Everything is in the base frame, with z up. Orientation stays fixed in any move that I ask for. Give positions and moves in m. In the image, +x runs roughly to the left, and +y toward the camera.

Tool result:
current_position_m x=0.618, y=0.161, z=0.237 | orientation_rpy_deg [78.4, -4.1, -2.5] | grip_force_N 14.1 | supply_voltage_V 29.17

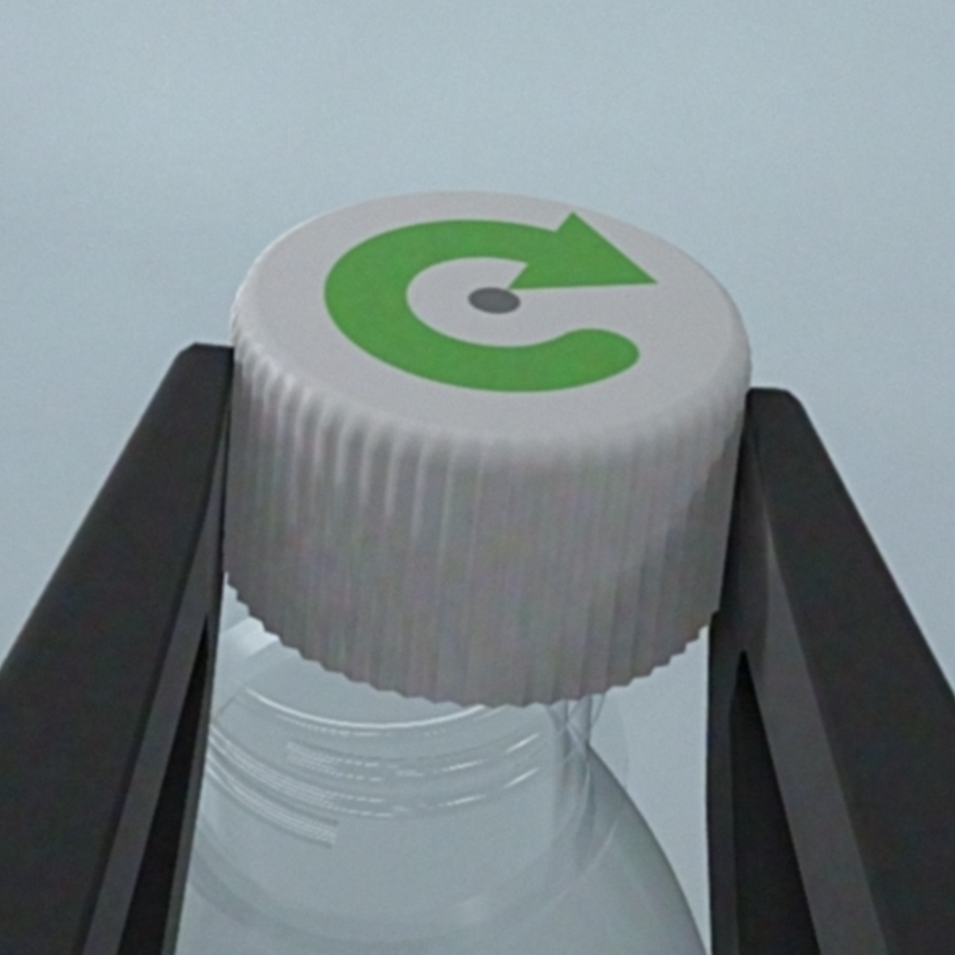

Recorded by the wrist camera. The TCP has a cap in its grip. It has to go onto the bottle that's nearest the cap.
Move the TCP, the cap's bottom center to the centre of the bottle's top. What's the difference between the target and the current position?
x=0.005, y=-0.003, z=-0.005
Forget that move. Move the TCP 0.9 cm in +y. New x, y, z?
x=0.618, y=0.170, z=0.237
